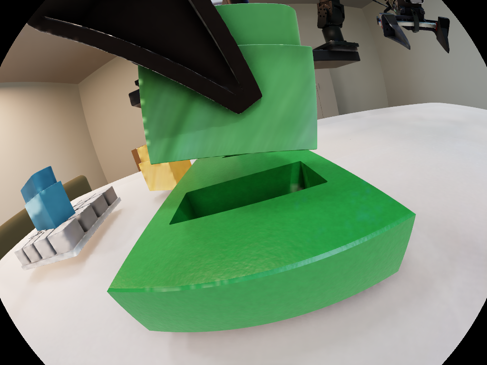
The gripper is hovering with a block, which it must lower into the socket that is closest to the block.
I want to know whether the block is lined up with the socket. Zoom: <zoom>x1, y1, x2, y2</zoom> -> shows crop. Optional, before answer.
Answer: <zoom>120, 0, 400, 280</zoom>
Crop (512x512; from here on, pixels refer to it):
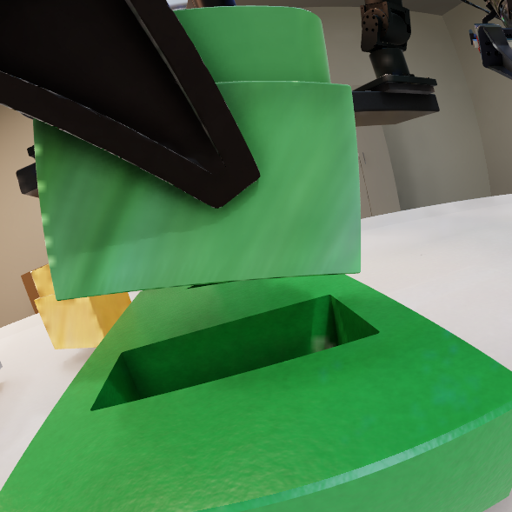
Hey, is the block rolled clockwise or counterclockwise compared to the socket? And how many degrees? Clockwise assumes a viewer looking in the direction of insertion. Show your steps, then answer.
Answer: Across its leading end, its midline runs from (81, 284) to (336, 260)
Matched to the socket, that would run from (80, 284) to (335, 260)
So it's rolled about 1° clockwise
Answer: 1° clockwise
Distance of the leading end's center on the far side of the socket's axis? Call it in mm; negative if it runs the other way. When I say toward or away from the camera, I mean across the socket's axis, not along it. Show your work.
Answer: Leading end at (206, 269), socket at (227, 344)
Gap along the axis ≈ 18.0 mm
Pushed straight in, it lands at (227, 339)
Its miss has a component of 5.0 px farther from the camera
Scale that way ≈ 1.55 px/mm
Offset = 5.0 / 1.55 = 3.2 mm
Answer: 3.2
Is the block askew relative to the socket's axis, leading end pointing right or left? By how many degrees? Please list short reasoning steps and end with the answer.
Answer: Leading end at (206, 269)
10 mm back along its center line: (202, 226)
If it were straight, that would be at (194, 228)
The difference has a component of 8.3 px right
At about 4.45 px/mm, that's 8.3 / 4.45 = 1.9 mm
Its upper end leans asin(1.9 / 10) = 11° that way, so its leading end points left
Answer: 11° left
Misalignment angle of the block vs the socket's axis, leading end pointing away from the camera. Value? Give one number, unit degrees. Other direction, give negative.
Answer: 1
